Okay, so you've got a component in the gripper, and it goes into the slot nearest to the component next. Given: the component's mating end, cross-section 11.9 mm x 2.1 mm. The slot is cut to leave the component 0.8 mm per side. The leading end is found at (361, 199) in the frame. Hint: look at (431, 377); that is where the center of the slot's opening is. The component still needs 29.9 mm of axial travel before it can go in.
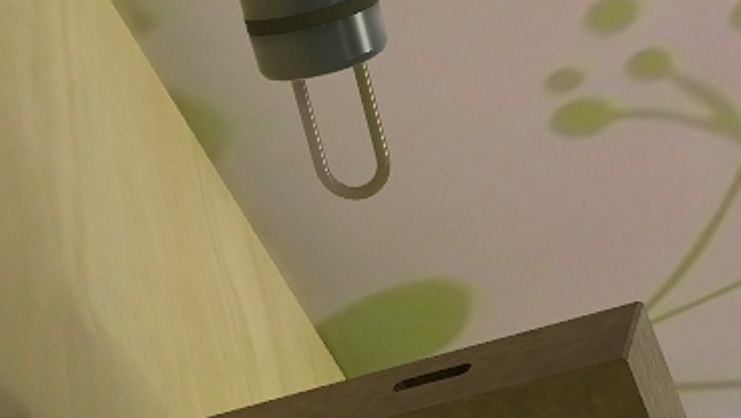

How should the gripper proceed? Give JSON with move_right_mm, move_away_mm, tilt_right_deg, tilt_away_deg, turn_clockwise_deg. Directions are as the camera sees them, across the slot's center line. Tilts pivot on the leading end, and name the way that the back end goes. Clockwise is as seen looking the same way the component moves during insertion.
{"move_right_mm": -1.3, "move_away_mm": -1.2, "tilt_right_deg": -9, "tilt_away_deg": 0, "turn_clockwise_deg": 0}
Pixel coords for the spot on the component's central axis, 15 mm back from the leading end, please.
(335, 101)
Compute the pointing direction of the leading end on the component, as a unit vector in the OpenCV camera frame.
[0.23, 0.89, 0.39]
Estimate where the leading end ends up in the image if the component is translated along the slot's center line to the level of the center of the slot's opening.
(437, 371)
